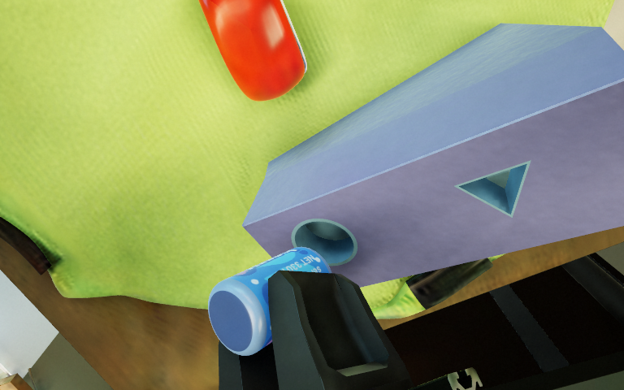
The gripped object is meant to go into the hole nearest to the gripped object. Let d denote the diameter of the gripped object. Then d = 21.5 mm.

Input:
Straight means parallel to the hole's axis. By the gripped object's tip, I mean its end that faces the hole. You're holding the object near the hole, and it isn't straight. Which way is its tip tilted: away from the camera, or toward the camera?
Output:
away
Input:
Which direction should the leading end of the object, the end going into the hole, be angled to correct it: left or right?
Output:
left
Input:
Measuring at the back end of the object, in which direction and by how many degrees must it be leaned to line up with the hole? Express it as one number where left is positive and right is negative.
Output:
-29°
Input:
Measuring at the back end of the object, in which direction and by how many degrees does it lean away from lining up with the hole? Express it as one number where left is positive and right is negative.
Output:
+29°
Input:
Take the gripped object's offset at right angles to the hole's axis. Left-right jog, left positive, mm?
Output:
-1.5 mm
